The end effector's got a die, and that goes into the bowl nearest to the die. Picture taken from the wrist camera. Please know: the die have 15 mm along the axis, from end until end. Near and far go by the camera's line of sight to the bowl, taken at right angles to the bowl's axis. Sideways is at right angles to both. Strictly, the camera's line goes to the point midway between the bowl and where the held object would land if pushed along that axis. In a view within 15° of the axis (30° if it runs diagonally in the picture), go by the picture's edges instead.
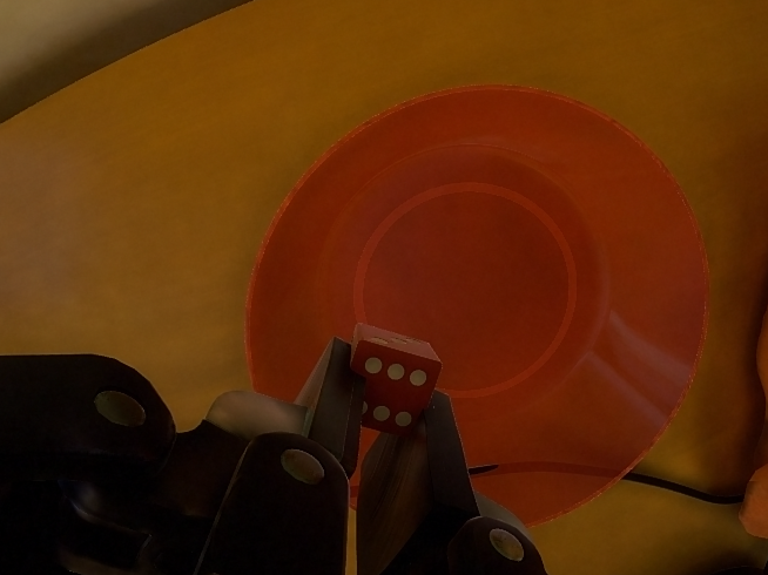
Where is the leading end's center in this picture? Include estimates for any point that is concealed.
x=382, y=367

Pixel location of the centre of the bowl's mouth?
x=497, y=337

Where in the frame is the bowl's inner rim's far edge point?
x=557, y=513

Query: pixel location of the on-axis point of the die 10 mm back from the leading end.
x=386, y=384

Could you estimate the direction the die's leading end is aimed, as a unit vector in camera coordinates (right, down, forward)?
[-0.06, -0.02, 1.00]

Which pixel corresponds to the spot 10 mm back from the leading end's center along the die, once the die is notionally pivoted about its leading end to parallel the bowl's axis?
x=382, y=388

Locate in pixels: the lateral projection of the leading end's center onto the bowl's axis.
x=525, y=377

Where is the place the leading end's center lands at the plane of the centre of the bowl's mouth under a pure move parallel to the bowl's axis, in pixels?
x=380, y=328

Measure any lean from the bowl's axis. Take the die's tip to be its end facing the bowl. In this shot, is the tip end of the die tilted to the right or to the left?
It's tilted to the left.

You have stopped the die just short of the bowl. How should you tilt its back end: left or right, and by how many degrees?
Left, 5°

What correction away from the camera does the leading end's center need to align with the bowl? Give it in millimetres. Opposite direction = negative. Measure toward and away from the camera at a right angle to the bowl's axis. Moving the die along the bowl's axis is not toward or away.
13.2

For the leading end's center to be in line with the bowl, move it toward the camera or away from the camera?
Away

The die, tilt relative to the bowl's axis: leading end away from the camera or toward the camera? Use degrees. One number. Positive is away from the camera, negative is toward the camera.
3

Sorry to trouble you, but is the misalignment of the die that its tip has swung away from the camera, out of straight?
Yes
